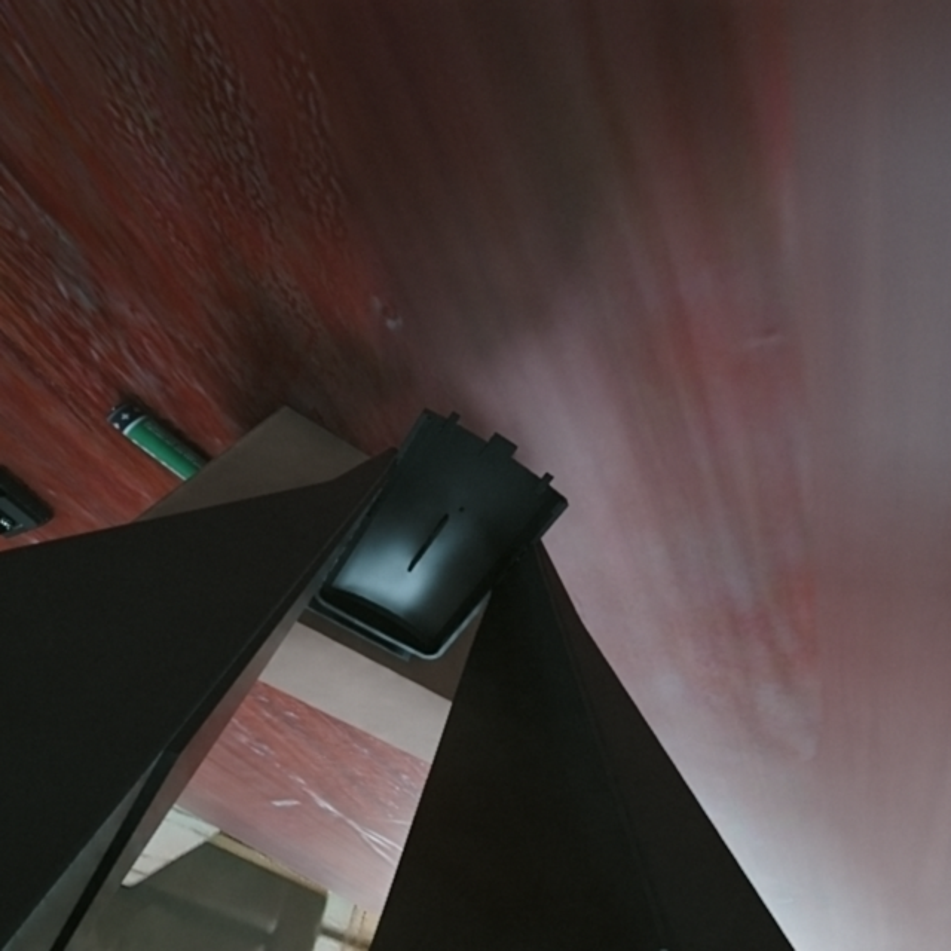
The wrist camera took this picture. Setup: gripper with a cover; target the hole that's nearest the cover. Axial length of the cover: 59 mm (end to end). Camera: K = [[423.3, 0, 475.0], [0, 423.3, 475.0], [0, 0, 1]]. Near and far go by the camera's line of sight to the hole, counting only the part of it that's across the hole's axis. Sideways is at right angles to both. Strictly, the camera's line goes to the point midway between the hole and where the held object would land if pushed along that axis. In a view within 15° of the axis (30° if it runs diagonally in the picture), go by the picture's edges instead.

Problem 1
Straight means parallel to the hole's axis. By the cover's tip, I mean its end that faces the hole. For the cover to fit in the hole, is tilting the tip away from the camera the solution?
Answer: Yes
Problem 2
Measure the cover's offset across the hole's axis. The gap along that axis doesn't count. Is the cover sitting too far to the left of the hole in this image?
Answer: No
